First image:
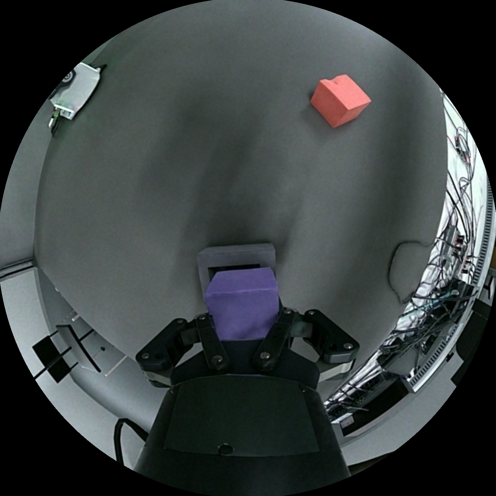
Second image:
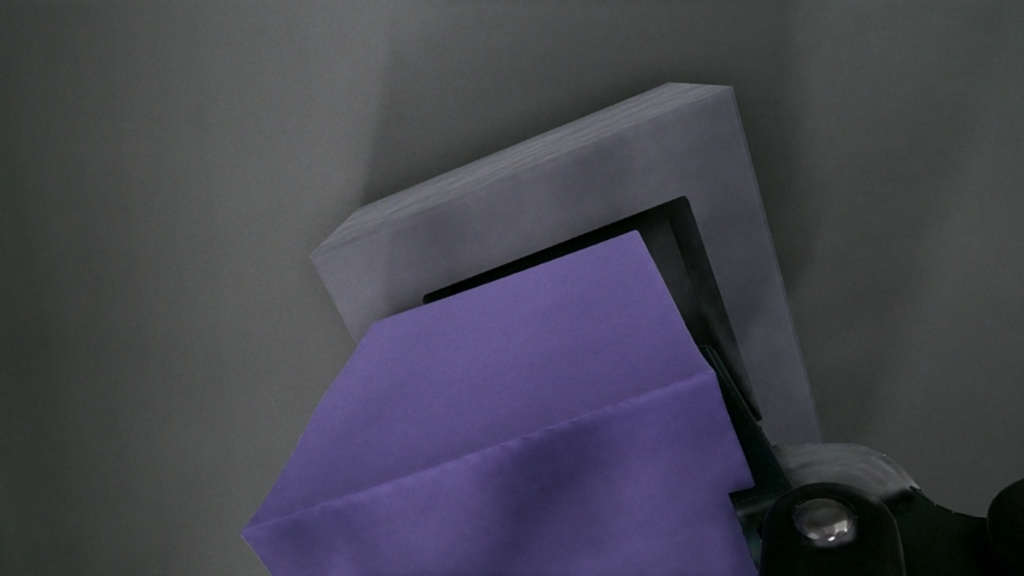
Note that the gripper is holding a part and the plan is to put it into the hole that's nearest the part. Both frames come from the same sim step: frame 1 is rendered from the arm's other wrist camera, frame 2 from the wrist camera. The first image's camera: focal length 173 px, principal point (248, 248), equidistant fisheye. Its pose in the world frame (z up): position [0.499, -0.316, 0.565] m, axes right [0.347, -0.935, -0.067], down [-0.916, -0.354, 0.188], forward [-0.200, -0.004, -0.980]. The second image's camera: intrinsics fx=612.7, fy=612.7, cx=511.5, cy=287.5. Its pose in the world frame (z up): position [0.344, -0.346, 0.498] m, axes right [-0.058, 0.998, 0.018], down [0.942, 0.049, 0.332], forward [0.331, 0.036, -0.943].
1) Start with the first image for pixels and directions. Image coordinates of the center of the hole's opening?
(236, 289)
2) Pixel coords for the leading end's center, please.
(245, 291)
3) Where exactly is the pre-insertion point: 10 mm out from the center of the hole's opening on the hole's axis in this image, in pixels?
(234, 292)
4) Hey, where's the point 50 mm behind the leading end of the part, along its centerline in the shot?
(245, 315)
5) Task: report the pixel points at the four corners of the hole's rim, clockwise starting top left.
(207, 266), (259, 263), (262, 308), (214, 309)
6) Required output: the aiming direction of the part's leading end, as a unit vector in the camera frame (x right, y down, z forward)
[-0.02, -0.20, 0.98]
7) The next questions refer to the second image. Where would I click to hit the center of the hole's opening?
(596, 362)
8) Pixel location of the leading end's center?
(549, 393)
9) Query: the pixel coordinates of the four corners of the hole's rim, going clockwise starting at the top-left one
(419, 296), (694, 191), (763, 423), (519, 506)
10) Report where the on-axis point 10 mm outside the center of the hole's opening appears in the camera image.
(603, 382)
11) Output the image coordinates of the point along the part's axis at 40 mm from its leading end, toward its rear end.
(547, 517)
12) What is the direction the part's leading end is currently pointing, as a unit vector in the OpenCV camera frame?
[0.07, -0.34, 0.94]
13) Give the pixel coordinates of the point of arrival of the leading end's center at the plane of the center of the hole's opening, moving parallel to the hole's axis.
(547, 376)
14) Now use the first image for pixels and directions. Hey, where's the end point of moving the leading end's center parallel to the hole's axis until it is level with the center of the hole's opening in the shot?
(245, 289)
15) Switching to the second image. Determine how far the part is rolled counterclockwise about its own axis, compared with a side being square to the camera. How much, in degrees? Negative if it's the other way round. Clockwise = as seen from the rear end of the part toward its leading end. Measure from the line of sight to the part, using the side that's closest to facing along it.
21.1
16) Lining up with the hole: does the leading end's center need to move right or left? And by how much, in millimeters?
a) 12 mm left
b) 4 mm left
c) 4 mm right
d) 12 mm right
d
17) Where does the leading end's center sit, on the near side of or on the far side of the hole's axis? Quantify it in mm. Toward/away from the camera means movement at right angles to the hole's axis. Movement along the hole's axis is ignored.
far side, 1 mm
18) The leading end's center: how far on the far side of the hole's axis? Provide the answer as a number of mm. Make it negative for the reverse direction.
1
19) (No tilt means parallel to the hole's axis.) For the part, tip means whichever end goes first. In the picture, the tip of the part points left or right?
right
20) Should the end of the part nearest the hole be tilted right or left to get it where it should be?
left
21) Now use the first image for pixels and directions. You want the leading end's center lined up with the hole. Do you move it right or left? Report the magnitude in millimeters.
left, 12 mm
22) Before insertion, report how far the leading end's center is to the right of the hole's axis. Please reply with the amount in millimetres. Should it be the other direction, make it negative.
12
